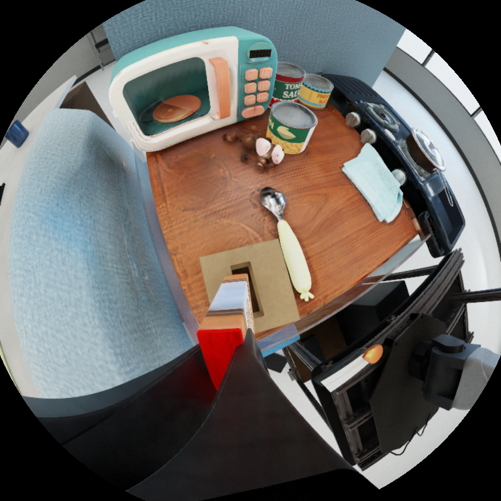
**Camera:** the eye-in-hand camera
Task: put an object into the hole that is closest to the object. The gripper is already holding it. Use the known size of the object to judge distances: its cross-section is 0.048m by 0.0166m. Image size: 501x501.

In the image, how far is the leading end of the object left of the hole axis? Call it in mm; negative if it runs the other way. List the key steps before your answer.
Leading end at (240,303), hole at (247,291)
Gap along the axis ≈ 18.3 mm
Pushed straight in, it lands at (240,302)
Its miss has a component of 6.5 px left
Scale that way ≈ 1.16 px/mm
Offset = 6.5 / 1.16 = 5.6 mm
Answer: 5.6
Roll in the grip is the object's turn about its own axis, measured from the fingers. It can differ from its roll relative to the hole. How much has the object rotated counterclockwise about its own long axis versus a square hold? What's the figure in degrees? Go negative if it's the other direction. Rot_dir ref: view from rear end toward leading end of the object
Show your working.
Across its leading end, its midline runs from (230,304) to (251,302)
Square in the fingers, that would run from (230,306) to (251,301)
So it's rolled about 9° clockwise
Answer: -9
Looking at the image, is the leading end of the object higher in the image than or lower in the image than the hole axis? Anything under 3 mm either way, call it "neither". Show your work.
Leading end at (240,303), hole at (247,291)
Gap along the axis ≈ 18.3 mm
Pushed straight in, it lands at (240,302)
Its miss has a component of 11.2 px down in the image
Scale that way ≈ 1.15 px/mm
Offset = 11.2 / 1.15 = 9.7 mm
Answer: lower
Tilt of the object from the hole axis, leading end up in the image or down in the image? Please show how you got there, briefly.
Leading end at (240,303)
50 mm back along its center line: (234,343)
If it were straight, that would be at (241,311)
The difference has a component of 33.4 px down in the image
At about 1.88 px/mm, that's 33.4 / 1.88 = 17.8 mm
Its rear end leans asin(17.8 / 50) = 21° that way, so its leading end points up in the image
Answer: up
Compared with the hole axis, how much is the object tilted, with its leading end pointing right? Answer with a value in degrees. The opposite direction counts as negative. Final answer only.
4
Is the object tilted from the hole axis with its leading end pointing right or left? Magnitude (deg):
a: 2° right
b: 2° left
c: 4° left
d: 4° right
d
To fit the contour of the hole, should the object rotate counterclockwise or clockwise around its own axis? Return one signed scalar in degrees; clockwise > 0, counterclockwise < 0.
-7
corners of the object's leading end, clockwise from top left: (225,275), (247,272), (255,329), (234,330)
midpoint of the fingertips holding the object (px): (231,337)
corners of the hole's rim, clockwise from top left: (229,265), (250,260), (264,315), (243,321)
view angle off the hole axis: 2°
